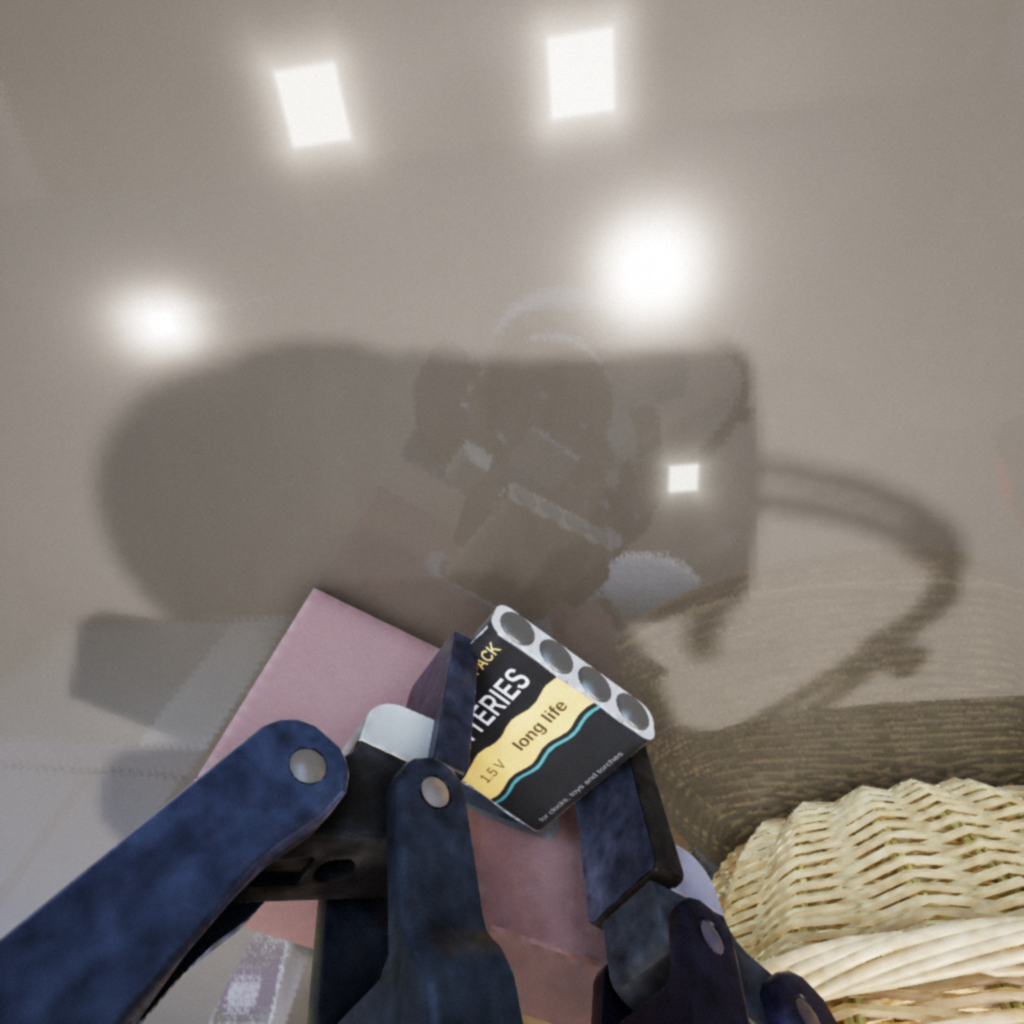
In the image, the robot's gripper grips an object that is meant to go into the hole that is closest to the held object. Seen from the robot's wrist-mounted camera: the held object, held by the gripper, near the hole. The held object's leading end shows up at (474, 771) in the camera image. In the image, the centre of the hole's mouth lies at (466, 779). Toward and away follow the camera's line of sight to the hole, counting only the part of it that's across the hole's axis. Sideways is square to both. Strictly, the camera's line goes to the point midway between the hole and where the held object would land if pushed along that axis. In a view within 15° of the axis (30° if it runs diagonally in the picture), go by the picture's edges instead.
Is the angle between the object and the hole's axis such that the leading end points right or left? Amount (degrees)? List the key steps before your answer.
Leading end at (474, 771)
30 mm back along its center line: (542, 702)
If it were straight, that would be at (539, 704)
The difference has a component of 1.5 px right
At about 4.5 px/mm, that's 1.5 / 4.5 = 0.3 mm
Its rear end leans asin(0.3 / 30) = 1° that way, so its leading end points left
=> left, 1°

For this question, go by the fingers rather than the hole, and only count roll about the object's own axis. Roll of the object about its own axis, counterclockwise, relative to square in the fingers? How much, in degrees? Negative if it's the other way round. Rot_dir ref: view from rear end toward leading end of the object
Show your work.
Across its leading end, its midline runs from (402, 721) to (544, 819)
Square in the fingers, that would run from (397, 732) to (545, 806)
So it's rolled about 9° clockwise
=> -9

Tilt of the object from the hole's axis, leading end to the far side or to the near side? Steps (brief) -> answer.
If it were straight, the object would be seen about 42° from end-on
It's seen about 45° from end-on
Its rear end leans 45 - 42 = 3° to the far side, so its leading end points to the near side
=> near side

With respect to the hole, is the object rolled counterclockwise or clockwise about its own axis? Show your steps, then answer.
Across its leading end, its midline runs from (402, 721) to (544, 819)
Matched to the hole, that would run from (396, 735) to (545, 803)
So it's rolled about 12° clockwise
=> clockwise

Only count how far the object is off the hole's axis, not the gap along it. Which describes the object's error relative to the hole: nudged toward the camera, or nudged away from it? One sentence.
It's nudged away from the camera.

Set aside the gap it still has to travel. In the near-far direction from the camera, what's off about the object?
It's too far from the camera.

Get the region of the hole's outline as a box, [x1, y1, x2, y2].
[379, 724, 541, 833]

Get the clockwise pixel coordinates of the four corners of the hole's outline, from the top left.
(392, 724), (540, 789), (541, 833), (379, 767)

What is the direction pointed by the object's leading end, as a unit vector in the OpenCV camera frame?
[-0.56, 0.73, 0.39]

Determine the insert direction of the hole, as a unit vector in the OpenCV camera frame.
[-0.54, 0.73, 0.42]

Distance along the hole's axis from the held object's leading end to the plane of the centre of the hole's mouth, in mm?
1.9 mm

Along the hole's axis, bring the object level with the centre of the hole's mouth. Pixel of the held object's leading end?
(470, 774)
